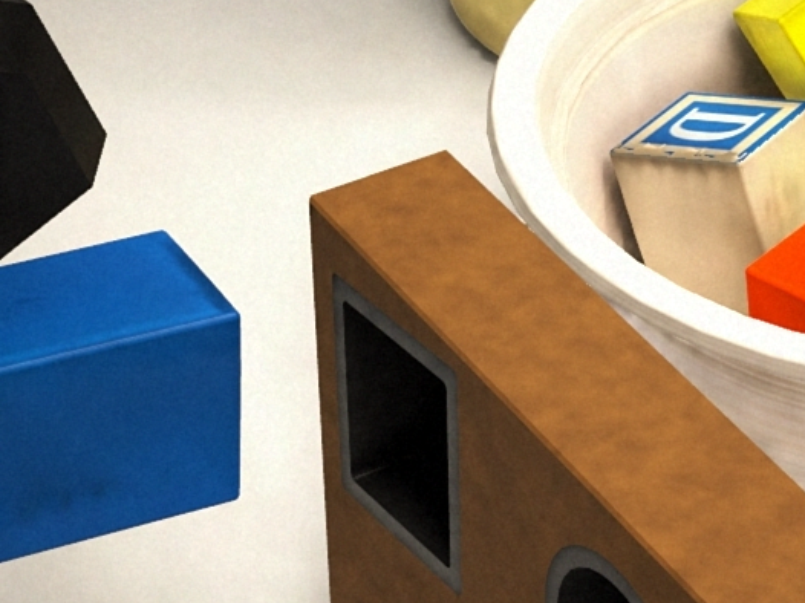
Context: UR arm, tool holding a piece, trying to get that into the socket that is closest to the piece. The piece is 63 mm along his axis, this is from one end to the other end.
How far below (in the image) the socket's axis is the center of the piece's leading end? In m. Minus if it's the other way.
-0.0191

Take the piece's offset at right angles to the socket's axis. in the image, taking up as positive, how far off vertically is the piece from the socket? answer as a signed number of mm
+19.1 mm

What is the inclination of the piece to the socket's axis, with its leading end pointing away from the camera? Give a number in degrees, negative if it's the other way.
0

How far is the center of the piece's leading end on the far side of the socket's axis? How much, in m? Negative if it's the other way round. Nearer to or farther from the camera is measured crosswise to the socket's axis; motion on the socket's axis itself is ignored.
-0.0049

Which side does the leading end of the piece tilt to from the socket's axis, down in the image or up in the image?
down
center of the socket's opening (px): (396, 433)
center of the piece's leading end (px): (206, 362)
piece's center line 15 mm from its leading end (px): (107, 387)
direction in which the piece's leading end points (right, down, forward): [0.88, -0.22, 0.42]
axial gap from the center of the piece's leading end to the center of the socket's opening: 0.0253 m
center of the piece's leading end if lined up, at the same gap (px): (242, 491)
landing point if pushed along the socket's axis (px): (362, 306)
